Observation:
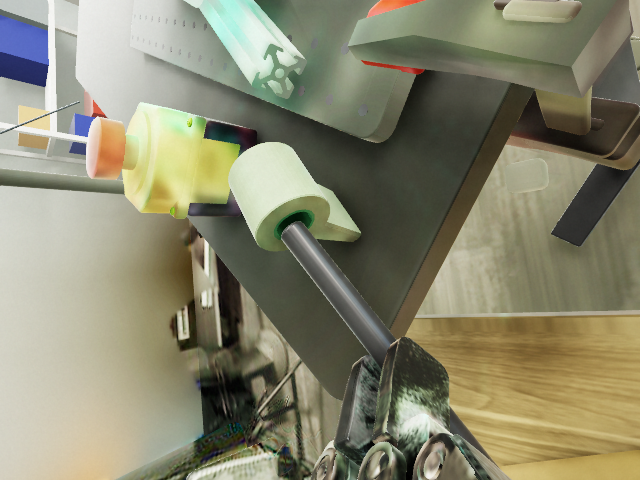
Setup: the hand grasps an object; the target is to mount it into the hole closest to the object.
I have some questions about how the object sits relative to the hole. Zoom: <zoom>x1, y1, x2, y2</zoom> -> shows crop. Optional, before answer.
<zoom>240, 180, 360, 300</zoom>
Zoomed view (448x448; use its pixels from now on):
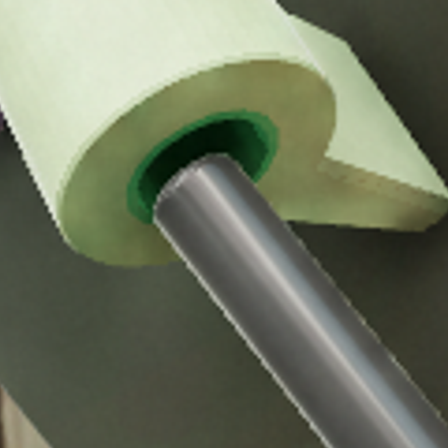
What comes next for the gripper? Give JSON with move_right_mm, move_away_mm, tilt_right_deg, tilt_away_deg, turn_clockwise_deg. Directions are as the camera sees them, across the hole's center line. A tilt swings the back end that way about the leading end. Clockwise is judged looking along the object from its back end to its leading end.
{"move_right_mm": 2.2, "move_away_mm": 3.9, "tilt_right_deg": -8, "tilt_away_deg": -13, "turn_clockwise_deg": 0}
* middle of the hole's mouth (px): (203,170)
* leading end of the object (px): (187,180)
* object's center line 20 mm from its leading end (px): (296,319)
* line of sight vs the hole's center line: 57 deg
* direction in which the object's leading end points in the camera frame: [-0.61, -0.75, 0.25]
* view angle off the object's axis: 71 deg
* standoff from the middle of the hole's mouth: 3 mm
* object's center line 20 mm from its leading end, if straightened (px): (266,322)
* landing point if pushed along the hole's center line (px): (177,163)
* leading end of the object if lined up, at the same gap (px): (213,187)
